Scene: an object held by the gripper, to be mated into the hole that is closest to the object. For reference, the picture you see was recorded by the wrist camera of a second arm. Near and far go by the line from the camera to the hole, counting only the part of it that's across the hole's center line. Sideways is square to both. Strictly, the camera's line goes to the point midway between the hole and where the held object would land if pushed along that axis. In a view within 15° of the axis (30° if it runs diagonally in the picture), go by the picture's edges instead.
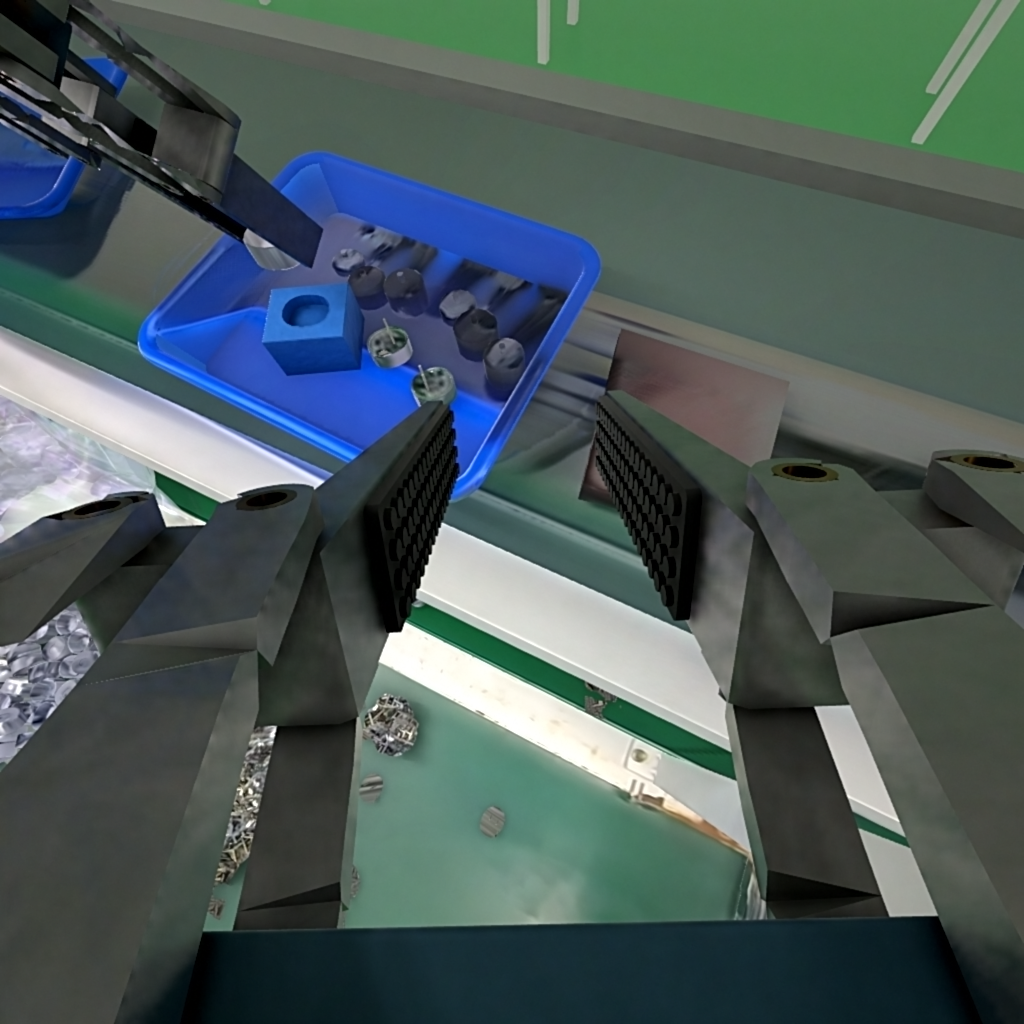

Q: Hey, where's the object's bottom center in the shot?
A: [282, 255]
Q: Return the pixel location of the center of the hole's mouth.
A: [305, 310]
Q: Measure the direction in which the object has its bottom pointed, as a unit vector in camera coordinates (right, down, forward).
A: [0.07, 0.38, 0.92]
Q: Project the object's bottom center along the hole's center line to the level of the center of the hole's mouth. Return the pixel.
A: [312, 306]
